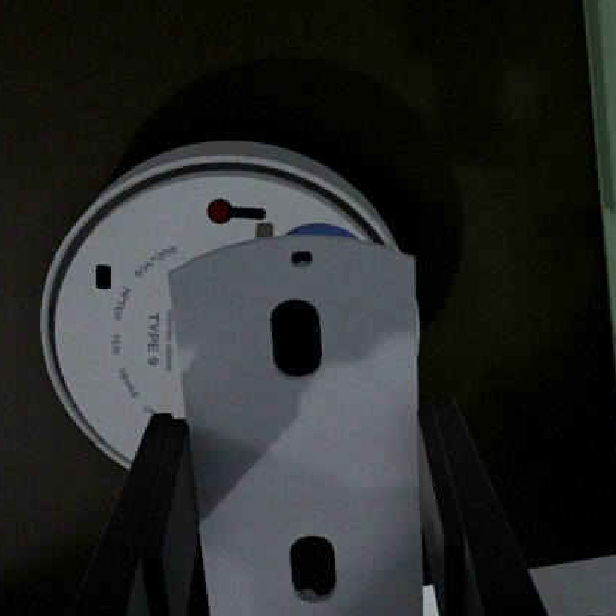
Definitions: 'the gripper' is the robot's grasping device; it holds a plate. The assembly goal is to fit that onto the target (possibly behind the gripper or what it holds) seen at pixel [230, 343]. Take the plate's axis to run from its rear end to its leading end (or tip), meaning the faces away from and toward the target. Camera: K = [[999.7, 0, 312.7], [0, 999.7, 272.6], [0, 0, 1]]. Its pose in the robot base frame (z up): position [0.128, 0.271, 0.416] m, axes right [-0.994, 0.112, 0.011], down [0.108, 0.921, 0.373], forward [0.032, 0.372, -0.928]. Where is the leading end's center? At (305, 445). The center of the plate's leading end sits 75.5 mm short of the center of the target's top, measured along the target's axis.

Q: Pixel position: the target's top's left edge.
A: (53, 330)
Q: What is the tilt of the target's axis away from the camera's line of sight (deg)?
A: 26.2 deg
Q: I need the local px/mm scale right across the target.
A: 3.8
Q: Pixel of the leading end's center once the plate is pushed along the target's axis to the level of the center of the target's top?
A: (304, 291)
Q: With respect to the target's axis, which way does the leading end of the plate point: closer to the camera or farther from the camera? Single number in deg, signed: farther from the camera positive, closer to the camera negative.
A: -0.3
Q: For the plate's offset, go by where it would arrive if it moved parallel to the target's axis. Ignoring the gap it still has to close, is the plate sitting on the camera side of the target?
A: Yes
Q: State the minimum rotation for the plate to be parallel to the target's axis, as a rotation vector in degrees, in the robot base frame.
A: [0, 0, 0]
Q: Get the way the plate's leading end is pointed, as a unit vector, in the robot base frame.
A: [0.00, -0.01, -1.00]
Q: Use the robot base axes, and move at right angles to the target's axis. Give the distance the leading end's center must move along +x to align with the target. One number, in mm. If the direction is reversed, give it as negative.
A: 21.4
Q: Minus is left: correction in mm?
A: -18.5 mm
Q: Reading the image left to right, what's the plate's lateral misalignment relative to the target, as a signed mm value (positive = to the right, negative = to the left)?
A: +18.5 mm
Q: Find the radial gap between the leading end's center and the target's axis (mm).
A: 24.9 mm
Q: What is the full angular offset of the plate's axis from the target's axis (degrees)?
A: 0.3 deg
